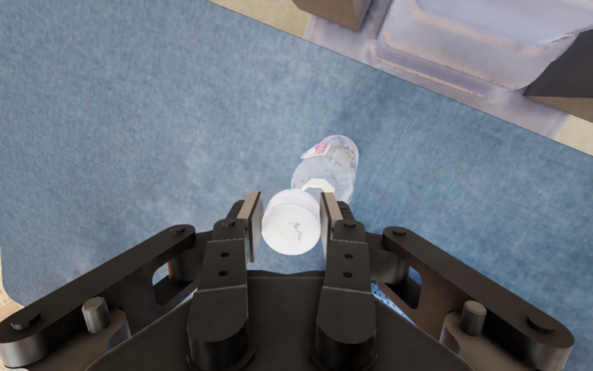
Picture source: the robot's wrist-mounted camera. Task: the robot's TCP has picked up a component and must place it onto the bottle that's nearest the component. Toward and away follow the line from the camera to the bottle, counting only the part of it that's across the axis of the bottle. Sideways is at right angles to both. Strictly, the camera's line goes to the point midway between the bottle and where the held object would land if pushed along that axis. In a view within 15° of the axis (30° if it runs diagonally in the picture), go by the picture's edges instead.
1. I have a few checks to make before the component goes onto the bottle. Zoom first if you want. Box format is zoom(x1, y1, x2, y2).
zoom(240, 120, 360, 240)
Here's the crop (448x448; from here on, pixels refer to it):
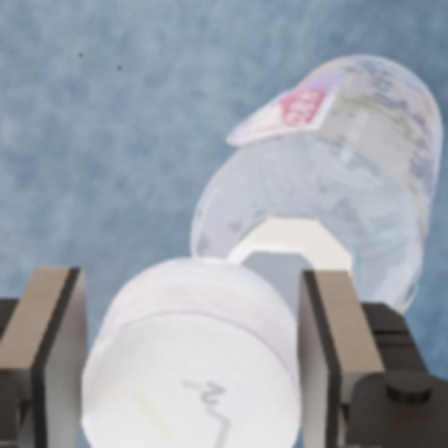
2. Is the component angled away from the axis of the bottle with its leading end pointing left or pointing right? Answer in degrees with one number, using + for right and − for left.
-10
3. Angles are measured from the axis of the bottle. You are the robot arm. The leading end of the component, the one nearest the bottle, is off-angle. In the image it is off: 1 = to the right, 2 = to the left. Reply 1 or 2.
2
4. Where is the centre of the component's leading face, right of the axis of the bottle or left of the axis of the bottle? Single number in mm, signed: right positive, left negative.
-8.3
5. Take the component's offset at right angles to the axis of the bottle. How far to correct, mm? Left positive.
-8.3 mm
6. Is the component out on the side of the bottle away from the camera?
No
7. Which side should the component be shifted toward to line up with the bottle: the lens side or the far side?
the far side
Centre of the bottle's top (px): (276, 305)
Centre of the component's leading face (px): (201, 346)
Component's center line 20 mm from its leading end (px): (189, 409)
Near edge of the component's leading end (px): (244, 264)
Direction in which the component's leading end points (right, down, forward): [0.08, -0.37, 0.92]
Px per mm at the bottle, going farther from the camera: 4.5
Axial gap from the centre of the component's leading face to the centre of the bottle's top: 40.3 mm
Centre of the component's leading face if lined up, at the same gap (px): (232, 393)
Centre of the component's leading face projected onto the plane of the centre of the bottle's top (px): (250, 266)
